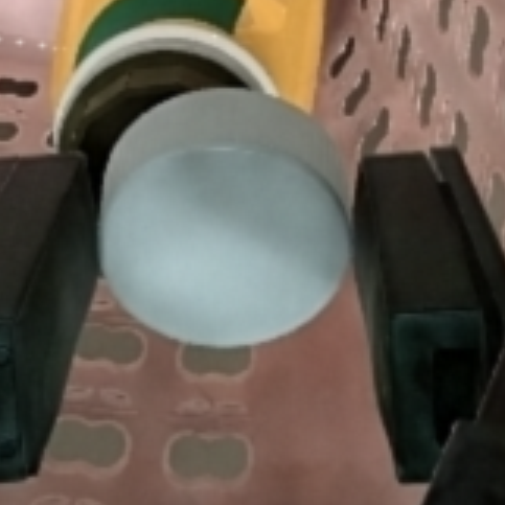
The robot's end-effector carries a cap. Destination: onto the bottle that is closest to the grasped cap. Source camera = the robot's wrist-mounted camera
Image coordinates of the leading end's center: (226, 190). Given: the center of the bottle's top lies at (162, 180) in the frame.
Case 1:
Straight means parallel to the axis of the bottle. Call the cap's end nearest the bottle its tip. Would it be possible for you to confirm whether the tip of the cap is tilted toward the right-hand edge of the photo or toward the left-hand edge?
It is tilted toward the left-hand edge.
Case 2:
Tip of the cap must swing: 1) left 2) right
2
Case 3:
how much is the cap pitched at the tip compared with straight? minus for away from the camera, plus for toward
+13°
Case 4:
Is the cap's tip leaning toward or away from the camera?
It's leaning toward the camera.
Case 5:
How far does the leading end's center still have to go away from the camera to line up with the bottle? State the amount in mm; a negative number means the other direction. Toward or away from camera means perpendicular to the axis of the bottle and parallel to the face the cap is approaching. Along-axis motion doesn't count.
2.8
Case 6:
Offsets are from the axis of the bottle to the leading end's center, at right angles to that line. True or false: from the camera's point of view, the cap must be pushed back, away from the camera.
True
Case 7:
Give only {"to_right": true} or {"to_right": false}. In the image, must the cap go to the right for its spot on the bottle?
{"to_right": false}
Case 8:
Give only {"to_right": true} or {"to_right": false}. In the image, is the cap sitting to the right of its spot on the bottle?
{"to_right": true}
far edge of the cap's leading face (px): (210, 286)
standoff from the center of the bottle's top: 5.8 mm
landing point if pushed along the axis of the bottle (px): (228, 172)
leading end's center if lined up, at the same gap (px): (158, 198)
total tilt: 13°
